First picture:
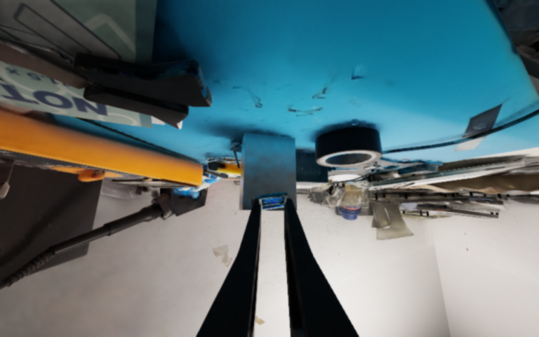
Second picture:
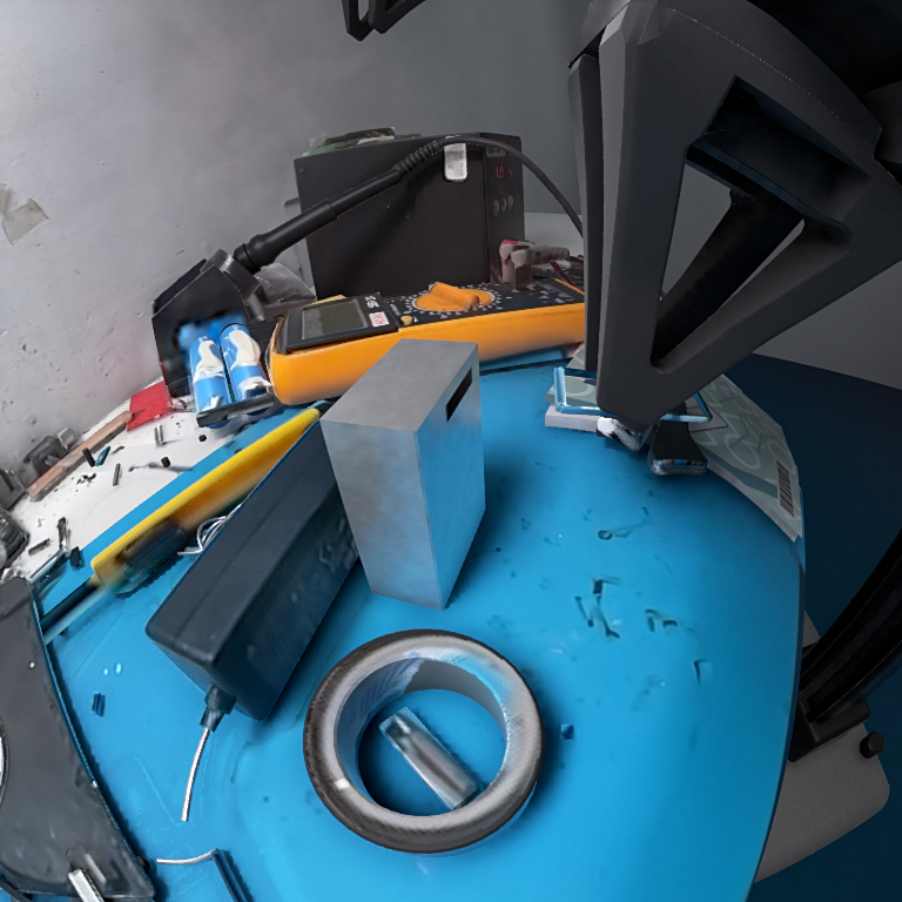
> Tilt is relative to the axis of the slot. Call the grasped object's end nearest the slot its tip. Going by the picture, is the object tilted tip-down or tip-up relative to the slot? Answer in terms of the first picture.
tip-down
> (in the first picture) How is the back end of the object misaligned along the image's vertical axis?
Tilted up
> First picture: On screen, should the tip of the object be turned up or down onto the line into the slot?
up
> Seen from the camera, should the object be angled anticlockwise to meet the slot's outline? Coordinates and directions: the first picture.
No
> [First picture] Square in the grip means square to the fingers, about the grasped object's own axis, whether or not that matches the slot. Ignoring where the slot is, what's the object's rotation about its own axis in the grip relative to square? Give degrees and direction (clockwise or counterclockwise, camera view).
8° counterclockwise
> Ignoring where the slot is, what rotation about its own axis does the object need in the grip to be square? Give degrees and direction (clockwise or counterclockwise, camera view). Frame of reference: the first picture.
8° clockwise
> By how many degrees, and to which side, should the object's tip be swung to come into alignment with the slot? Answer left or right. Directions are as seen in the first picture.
10 degrees, left
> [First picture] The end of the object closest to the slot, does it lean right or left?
It leans right.
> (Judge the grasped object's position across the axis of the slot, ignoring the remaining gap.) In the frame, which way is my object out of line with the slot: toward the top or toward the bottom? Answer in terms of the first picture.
bottom
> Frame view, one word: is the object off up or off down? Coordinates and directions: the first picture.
down
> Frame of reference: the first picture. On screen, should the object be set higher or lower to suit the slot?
higher
